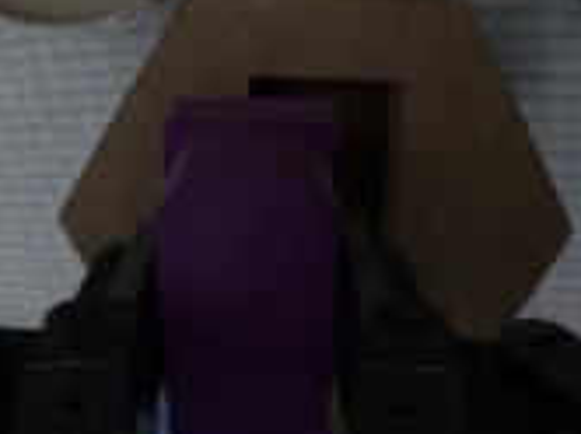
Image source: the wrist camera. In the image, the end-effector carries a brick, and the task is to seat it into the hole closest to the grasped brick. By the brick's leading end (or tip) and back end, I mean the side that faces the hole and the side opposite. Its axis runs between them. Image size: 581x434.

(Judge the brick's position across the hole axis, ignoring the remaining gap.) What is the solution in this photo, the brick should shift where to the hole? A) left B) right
B

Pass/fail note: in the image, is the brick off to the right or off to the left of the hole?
Off to the left

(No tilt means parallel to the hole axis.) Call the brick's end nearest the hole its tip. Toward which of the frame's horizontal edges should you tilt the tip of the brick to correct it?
Toward the bottom edge

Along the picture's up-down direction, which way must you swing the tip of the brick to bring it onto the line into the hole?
Downward

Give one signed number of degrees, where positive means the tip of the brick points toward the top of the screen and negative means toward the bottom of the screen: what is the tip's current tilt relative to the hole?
12
